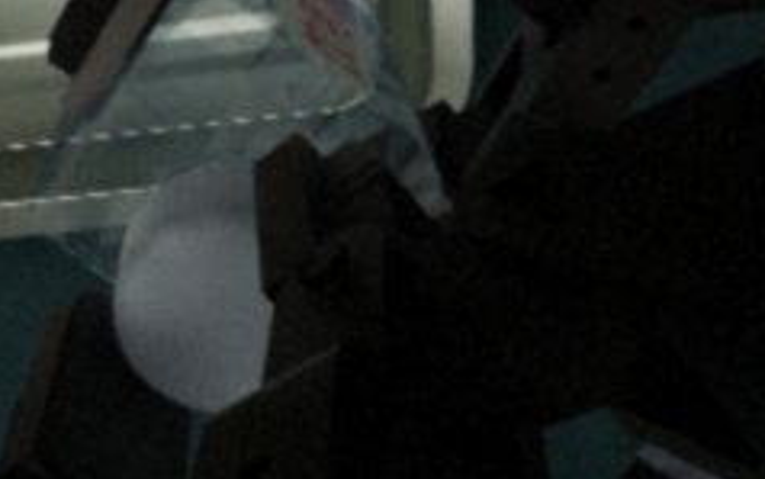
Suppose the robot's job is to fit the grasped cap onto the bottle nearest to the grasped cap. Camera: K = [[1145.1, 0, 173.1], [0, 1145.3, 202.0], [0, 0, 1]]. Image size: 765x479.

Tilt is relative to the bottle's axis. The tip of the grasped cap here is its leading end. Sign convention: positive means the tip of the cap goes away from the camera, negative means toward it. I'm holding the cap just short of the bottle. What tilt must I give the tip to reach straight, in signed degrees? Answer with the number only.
-4.1
